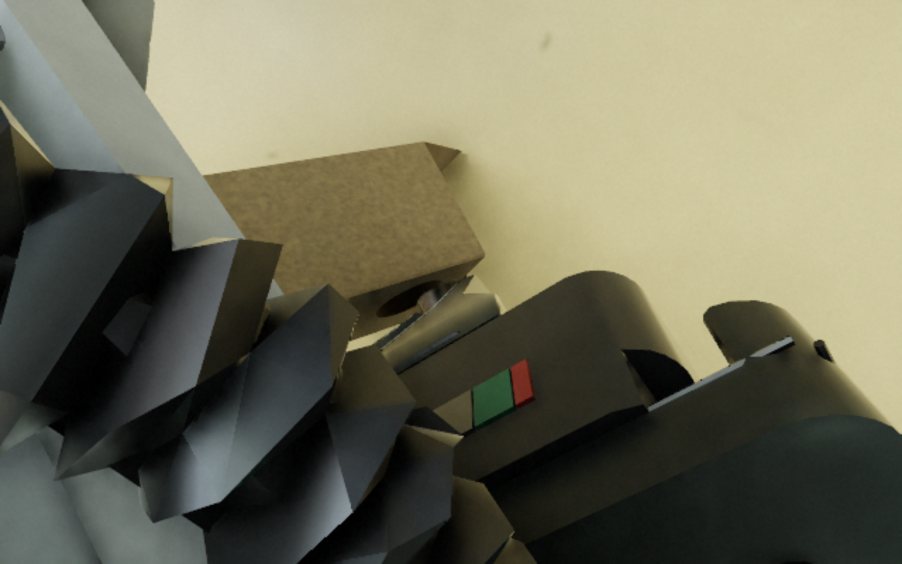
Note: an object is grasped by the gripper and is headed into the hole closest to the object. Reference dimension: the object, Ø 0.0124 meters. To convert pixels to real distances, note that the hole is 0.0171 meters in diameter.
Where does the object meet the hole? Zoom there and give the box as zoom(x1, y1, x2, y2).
zoom(380, 170, 600, 390)
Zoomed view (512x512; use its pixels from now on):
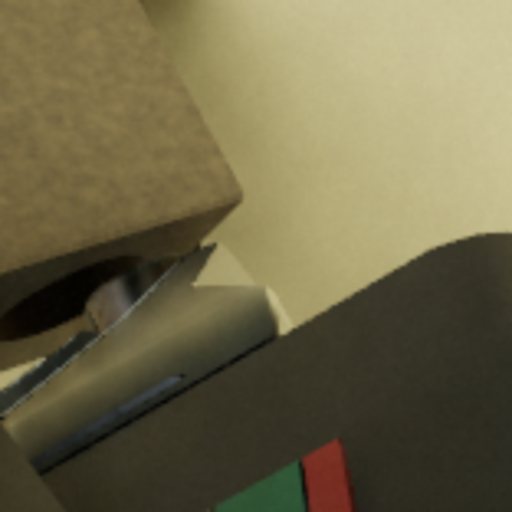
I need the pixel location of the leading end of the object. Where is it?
(137, 281)
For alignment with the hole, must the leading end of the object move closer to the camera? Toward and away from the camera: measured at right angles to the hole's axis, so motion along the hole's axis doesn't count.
Yes
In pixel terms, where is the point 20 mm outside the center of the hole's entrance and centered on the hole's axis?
(159, 479)
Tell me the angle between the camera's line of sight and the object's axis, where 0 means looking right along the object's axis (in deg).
74.7
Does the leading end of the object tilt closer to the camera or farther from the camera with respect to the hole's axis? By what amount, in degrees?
1.6° farther
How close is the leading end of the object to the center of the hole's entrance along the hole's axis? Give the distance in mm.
0.9 mm
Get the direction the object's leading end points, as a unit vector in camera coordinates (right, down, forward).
[-0.44, -0.85, 0.27]
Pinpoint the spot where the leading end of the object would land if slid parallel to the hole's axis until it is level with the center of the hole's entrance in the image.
(133, 274)
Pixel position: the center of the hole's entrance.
(68, 299)
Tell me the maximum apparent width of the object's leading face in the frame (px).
122
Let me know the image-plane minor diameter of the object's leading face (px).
32
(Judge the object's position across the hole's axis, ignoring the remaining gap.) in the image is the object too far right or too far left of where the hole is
too far right
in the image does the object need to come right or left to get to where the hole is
left
